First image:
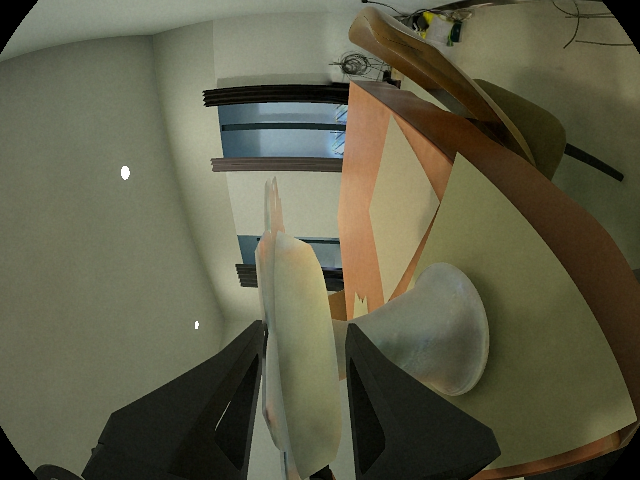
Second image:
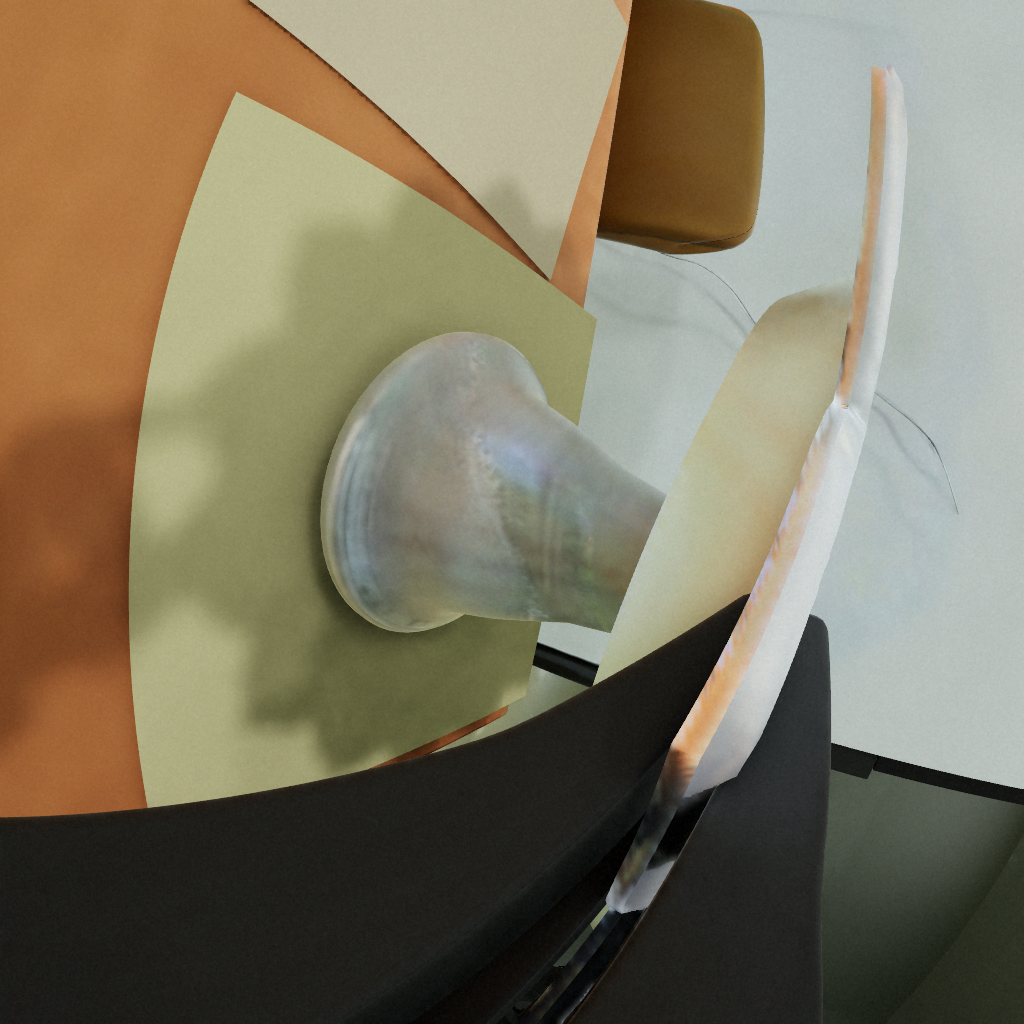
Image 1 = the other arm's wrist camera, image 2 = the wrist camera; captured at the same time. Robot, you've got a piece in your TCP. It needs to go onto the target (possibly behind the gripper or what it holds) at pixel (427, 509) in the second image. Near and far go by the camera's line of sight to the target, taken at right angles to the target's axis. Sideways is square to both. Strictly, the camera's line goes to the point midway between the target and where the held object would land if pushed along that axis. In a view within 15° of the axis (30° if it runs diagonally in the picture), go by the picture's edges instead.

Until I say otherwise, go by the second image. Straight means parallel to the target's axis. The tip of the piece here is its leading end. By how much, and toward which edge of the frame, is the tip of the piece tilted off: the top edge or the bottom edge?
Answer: 7° toward the top edge

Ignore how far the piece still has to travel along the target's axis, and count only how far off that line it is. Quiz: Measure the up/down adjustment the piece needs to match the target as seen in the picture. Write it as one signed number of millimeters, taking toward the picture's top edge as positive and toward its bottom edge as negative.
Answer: -13 mm

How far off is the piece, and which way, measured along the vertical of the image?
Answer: 13 mm toward the top

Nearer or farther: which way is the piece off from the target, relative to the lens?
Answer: Nearer

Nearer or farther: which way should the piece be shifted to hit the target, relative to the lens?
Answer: Farther
